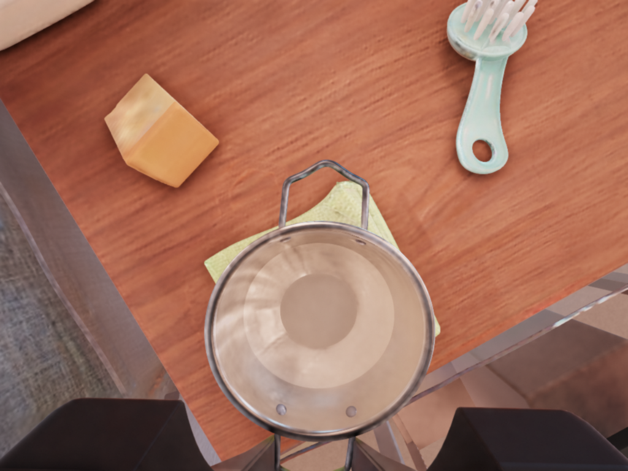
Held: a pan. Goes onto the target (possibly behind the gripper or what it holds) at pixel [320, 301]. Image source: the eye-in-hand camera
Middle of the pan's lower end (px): (319, 310)
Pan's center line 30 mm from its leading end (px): (321, 337)
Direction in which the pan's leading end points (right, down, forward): [-0.01, -0.11, 0.99]
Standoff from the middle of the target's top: 13 mm
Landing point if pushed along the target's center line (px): (318, 303)
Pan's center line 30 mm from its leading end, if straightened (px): (321, 333)

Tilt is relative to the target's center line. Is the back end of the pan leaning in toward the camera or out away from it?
away

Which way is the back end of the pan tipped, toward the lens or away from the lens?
Away from the lens
